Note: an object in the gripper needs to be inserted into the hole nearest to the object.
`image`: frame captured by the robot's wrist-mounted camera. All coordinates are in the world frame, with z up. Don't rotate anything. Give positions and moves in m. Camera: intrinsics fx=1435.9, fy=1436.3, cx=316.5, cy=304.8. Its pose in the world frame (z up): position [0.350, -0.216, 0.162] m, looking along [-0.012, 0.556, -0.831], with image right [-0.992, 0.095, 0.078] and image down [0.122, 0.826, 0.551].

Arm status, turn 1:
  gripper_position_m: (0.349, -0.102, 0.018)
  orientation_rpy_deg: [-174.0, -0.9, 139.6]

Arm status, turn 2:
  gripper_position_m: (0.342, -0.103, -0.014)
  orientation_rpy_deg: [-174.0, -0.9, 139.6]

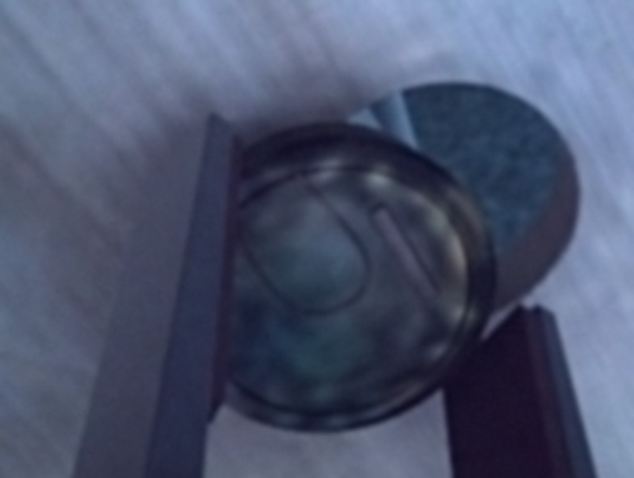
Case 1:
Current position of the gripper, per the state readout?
(0.342, -0.103, -0.014)
